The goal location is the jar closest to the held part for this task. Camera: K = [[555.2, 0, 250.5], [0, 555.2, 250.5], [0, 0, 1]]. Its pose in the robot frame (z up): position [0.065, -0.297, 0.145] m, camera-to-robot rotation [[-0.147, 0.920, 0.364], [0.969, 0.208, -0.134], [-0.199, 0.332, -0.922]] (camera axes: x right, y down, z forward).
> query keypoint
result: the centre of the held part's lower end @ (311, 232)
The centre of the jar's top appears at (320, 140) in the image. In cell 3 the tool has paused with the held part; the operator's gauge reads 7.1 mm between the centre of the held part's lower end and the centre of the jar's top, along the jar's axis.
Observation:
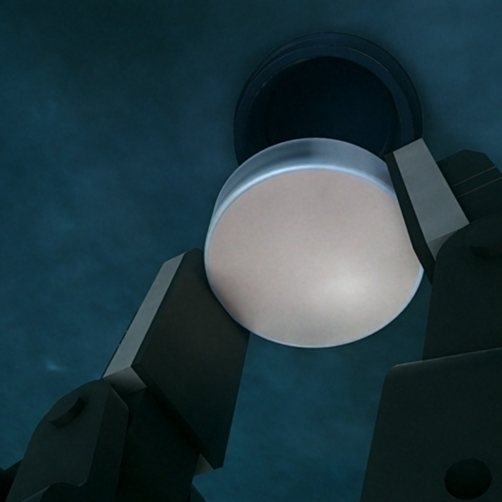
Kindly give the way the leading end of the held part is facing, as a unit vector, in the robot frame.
[-0.20, -0.16, -0.97]
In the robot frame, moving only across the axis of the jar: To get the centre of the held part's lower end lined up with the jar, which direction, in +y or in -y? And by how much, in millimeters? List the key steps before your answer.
Move right ≈ 0.5 mm, along [-0.15, 0.99, 0.00]
Move down in the image ≈ -17.3 mm, along [0.99, 0.15, 0.00]
y: 0.5 × 0.99 + -17.3 × 0.15 = -2.1 mm
Answer: 2.1 mm -y
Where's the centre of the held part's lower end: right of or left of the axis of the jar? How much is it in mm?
0.5 mm left
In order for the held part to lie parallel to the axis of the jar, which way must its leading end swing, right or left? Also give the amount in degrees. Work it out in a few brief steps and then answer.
Leading end at (311, 232)
10 mm back along its center line: (312, 260)
If it were straight, that would be at (306, 249)
The difference has a component of 6.7 px right
At about 5.44 px/mm, that's 6.7 / 5.44 = 1.2 mm
Its back end leans asin(1.2 / 10) = 7° that way, so its leading end points left
Answer: 7 deg right
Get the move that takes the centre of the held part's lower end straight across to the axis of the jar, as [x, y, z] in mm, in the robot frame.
[-17.1, -2.1, 0.0]
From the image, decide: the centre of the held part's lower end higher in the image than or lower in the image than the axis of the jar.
Lower
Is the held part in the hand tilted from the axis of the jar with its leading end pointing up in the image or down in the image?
Up
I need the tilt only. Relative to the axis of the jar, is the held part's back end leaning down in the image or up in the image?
Down
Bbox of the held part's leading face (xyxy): [212, 137, 413, 311]
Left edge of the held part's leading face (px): (212, 233)
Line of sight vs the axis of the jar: 10 deg
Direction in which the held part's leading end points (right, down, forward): [0.07, -0.53, 0.84]
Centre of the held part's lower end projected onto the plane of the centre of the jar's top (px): (314, 222)
